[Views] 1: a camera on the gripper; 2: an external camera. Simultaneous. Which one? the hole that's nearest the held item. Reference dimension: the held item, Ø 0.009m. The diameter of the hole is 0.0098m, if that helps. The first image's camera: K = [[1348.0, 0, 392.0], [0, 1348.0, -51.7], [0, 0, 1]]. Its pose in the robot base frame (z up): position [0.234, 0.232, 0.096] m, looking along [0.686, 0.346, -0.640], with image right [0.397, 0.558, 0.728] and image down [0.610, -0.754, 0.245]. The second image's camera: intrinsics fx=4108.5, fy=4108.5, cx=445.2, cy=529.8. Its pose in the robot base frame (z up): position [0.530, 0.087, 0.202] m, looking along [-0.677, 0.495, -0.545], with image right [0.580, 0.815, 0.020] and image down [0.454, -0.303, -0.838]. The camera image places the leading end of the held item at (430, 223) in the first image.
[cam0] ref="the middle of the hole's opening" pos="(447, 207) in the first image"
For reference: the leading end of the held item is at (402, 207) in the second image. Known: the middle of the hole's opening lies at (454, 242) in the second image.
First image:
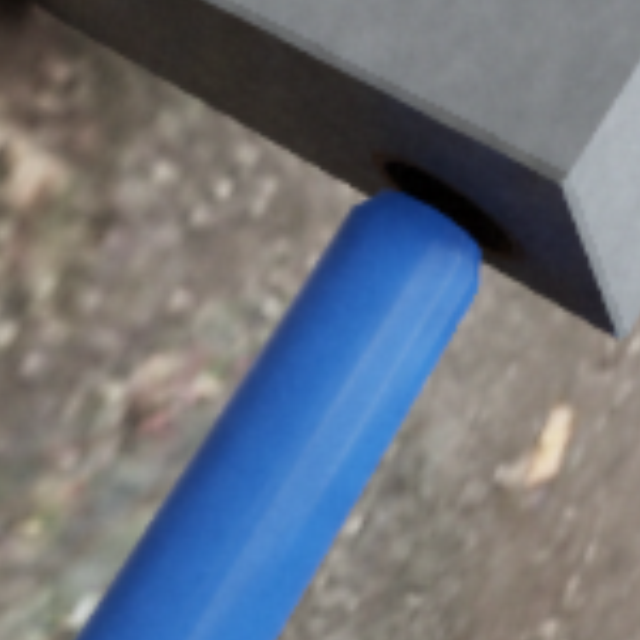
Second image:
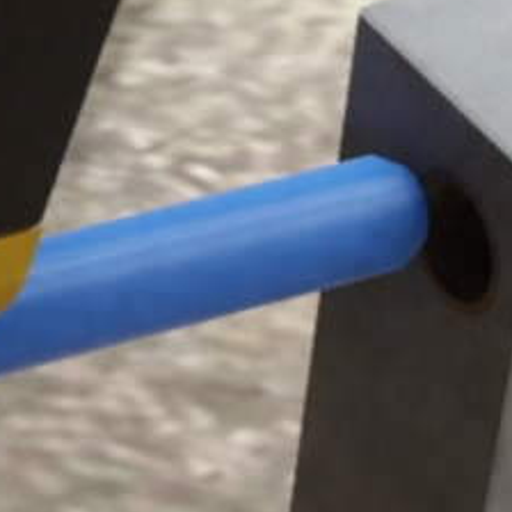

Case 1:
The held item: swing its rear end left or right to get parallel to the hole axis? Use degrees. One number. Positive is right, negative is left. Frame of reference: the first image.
-2

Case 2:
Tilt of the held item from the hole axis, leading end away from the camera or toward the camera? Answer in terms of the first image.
Away

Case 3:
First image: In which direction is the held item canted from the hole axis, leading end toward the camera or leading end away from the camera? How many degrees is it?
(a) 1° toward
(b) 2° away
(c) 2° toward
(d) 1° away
b

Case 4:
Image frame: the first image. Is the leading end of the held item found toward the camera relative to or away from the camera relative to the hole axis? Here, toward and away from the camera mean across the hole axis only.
Toward

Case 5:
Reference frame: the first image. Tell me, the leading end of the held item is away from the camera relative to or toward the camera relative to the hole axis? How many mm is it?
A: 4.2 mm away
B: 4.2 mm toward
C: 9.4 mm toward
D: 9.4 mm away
B
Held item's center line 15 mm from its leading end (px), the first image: (294, 445)
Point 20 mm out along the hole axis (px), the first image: (264, 484)
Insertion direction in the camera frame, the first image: [0.56, -0.75, 0.35]
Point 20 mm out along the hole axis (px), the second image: (237, 314)
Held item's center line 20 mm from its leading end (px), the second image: (182, 265)
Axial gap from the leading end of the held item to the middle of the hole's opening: 2.4 mm
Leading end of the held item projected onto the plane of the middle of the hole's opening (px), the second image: (427, 199)
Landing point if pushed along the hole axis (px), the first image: (451, 191)
